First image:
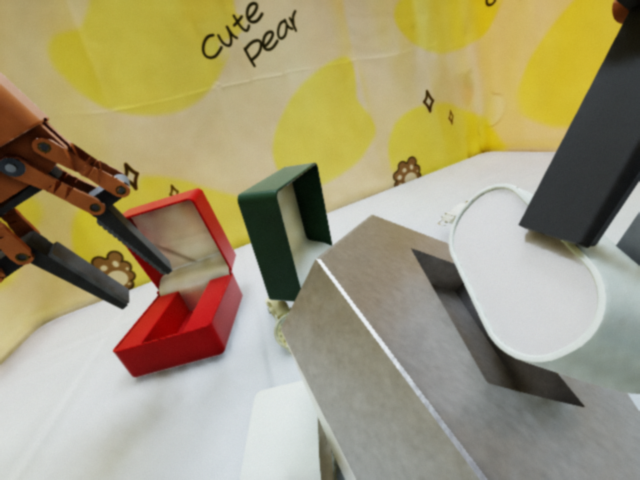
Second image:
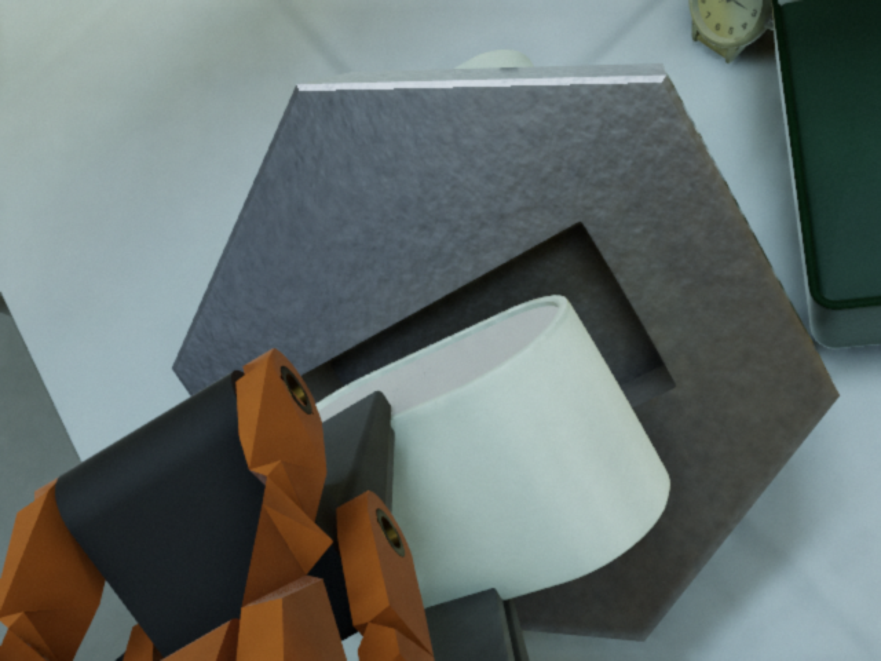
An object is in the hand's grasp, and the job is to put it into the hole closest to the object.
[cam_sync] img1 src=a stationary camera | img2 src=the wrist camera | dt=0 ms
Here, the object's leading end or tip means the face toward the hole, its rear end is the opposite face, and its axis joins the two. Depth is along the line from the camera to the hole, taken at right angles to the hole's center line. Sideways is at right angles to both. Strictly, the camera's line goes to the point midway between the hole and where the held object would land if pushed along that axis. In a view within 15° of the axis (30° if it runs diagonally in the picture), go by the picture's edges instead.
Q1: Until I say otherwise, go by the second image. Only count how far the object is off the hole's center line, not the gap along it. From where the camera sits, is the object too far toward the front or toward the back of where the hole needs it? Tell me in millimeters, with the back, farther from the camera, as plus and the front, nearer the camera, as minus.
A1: +5.2 mm
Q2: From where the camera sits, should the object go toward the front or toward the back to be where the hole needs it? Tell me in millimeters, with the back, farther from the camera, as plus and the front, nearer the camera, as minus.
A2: -5.2 mm
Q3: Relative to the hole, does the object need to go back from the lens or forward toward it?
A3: Forward toward the lens, 5.2 mm.
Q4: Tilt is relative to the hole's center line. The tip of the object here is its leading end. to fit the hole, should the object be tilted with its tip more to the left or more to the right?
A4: left
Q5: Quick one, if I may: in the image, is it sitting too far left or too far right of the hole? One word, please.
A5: right
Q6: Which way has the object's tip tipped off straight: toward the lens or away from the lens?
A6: Toward the lens, by 8°.
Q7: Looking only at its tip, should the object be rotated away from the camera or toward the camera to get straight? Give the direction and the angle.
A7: Away from the camera, 8°
